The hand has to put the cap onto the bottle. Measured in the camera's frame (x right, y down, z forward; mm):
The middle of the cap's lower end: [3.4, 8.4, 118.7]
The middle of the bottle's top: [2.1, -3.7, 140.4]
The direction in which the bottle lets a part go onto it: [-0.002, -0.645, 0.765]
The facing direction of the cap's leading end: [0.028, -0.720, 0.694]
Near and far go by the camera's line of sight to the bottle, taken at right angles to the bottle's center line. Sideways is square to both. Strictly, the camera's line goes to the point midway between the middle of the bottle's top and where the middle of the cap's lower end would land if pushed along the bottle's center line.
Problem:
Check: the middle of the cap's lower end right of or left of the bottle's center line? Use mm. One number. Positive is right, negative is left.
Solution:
1.5
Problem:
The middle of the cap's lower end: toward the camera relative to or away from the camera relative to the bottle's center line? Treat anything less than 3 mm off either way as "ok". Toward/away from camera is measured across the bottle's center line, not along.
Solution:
toward
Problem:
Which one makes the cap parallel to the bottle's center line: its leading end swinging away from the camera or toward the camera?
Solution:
away
